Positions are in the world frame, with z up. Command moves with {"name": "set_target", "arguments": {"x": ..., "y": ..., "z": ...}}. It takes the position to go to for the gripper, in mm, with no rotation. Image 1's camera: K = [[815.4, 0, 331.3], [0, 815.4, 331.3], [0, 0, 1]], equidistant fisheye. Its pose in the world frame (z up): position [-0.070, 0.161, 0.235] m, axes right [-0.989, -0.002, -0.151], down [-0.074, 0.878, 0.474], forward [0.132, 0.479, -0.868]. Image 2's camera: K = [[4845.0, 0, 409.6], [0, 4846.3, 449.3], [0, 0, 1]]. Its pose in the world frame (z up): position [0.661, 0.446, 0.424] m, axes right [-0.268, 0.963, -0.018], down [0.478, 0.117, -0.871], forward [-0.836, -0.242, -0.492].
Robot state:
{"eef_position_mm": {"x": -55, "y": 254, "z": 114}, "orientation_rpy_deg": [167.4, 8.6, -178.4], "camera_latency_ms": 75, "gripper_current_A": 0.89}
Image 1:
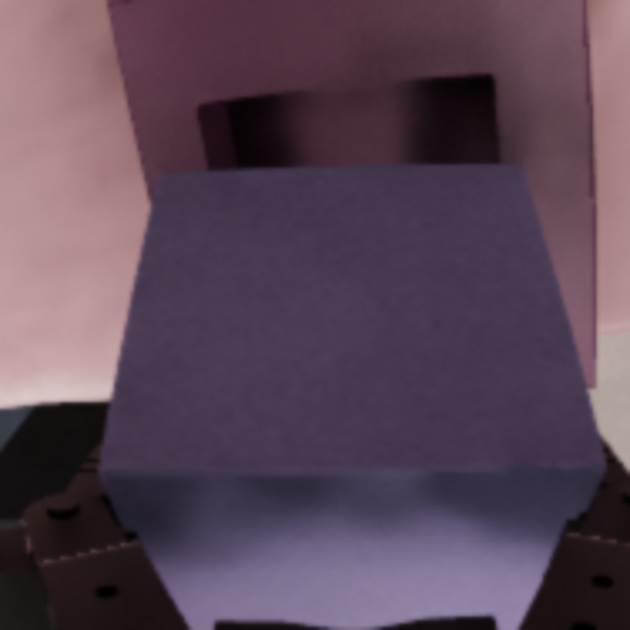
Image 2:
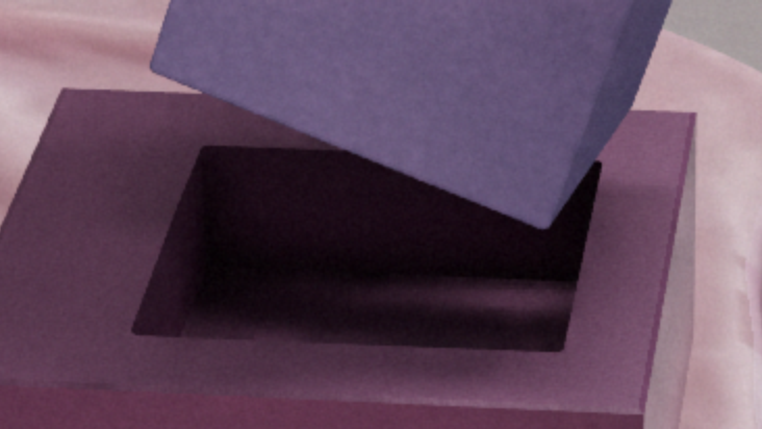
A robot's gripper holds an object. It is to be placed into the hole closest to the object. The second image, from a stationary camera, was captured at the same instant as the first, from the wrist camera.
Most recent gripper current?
0.89 A
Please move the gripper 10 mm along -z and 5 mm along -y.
{"name": "set_target", "arguments": {"x": -55, "y": 249, "z": 104}}
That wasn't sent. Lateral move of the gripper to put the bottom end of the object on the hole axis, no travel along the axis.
{"name": "set_target", "arguments": {"x": -55, "y": 249, "z": 114}}
